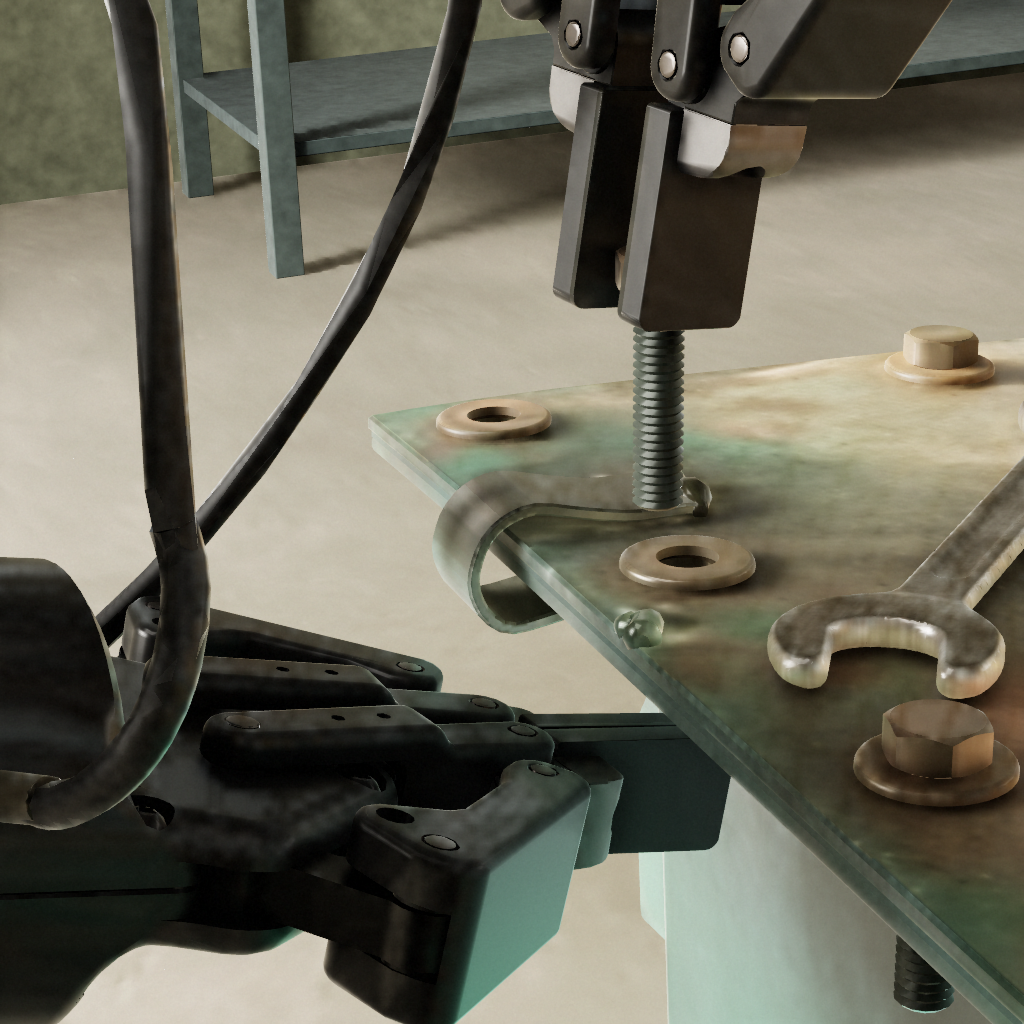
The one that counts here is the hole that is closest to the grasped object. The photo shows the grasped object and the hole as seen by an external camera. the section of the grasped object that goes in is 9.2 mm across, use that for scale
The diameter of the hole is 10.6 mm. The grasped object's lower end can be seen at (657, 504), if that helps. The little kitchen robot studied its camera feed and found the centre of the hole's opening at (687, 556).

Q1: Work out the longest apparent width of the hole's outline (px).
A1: 63
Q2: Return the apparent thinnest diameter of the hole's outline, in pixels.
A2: 22
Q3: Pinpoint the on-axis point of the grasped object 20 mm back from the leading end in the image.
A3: (658, 397)
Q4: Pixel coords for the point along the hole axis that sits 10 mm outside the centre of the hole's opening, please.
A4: (688, 503)
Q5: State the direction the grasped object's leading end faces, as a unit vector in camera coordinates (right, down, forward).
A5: [0.01, 0.94, 0.35]
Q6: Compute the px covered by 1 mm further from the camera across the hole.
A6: 2.0
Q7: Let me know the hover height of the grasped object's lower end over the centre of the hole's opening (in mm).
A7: 7
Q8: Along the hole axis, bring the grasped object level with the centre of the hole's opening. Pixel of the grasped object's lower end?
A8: (657, 540)
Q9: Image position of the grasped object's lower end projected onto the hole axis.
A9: (688, 519)
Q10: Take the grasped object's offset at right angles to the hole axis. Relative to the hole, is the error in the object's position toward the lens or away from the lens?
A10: Away from the lens
